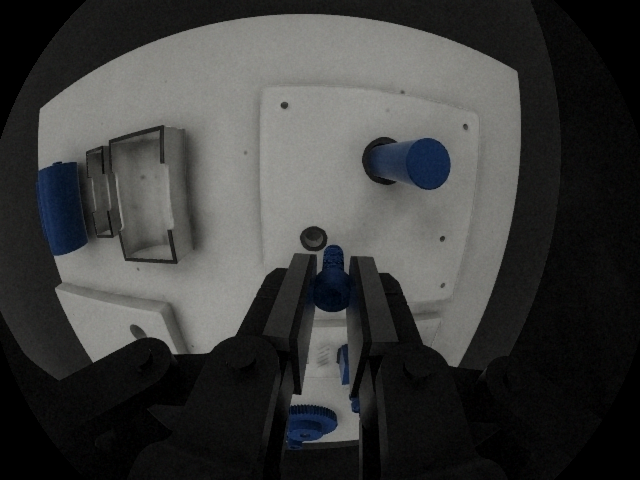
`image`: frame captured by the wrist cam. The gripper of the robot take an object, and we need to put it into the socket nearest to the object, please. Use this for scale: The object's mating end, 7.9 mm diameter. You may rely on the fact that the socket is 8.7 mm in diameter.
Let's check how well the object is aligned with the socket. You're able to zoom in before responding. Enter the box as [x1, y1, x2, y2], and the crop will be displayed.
[280, 200, 390, 310]
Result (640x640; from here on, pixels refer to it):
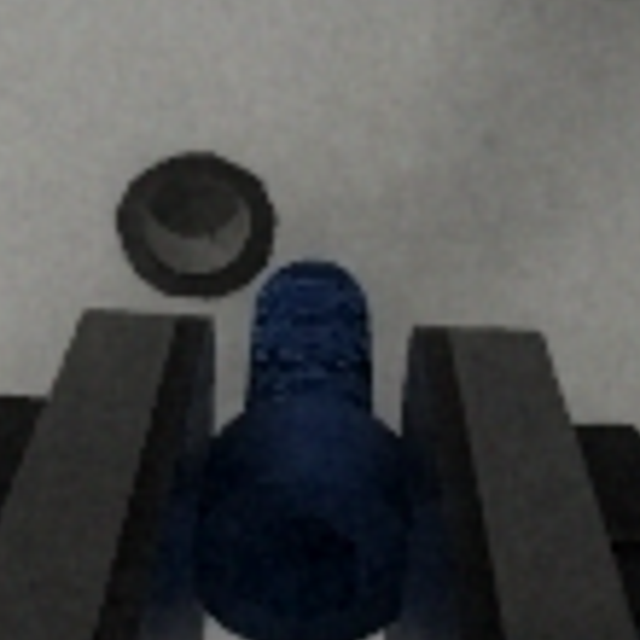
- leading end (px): (312, 310)
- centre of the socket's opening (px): (197, 227)
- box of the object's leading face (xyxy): [254, 259, 369, 359]
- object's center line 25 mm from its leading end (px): (304, 538)
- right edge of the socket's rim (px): (251, 218)
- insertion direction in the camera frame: [-0.05, -0.33, 0.94]
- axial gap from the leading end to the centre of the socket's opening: 16.9 mm
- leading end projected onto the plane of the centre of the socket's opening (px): (291, 229)

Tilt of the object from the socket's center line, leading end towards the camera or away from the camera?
towards

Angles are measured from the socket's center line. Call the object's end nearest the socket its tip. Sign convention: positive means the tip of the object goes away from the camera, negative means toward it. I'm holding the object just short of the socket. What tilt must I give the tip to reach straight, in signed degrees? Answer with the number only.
5.7

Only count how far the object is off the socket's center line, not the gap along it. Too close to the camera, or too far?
Too far.

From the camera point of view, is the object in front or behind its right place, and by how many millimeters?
Behind, 1.5 mm

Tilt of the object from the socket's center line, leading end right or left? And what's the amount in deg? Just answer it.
right, 7.4°
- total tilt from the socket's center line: 9.4°
